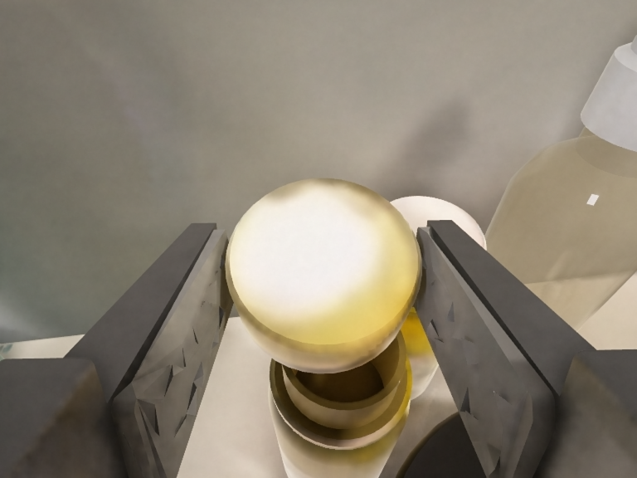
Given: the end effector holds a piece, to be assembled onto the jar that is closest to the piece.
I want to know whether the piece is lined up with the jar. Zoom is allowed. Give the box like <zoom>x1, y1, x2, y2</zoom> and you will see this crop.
<zoom>170, 188, 460, 478</zoom>
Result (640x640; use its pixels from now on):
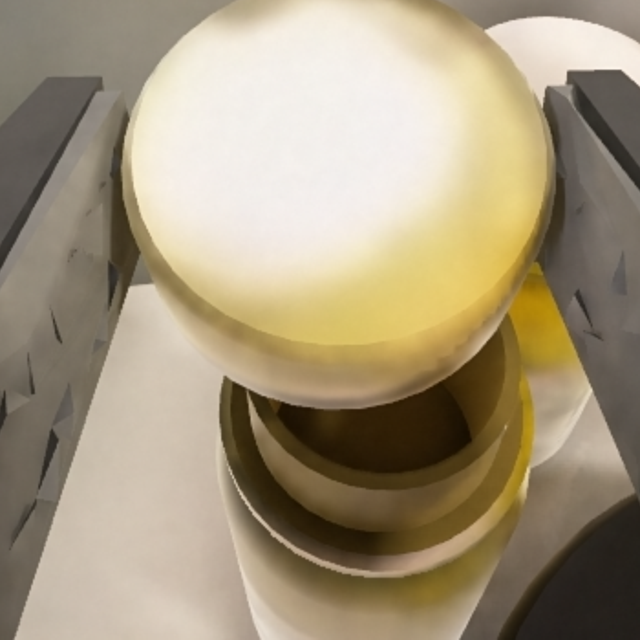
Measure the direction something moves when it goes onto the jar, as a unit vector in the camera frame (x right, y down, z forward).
[0.00, 0.69, 0.73]
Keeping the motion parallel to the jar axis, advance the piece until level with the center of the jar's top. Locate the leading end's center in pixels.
(334, 307)
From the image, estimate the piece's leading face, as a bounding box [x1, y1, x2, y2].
[148, 64, 522, 412]
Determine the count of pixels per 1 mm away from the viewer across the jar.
9.7
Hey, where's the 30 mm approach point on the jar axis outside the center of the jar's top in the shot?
(402, 135)
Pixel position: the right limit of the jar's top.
(522, 356)
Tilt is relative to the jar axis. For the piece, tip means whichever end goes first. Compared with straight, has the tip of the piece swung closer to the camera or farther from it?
farther
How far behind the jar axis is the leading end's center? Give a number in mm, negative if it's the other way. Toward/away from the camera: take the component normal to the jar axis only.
4
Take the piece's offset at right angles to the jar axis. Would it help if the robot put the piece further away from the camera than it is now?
No
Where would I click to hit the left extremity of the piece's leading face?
(151, 205)
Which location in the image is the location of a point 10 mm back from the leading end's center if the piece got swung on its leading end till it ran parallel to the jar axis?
(337, 141)
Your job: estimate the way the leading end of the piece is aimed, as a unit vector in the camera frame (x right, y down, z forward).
[-0.01, 0.51, 0.86]
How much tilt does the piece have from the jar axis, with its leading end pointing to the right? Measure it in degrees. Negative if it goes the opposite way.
-1
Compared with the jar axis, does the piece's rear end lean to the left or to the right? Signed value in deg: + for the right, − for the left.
1
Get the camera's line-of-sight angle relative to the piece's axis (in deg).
23
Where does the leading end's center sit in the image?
(336, 219)
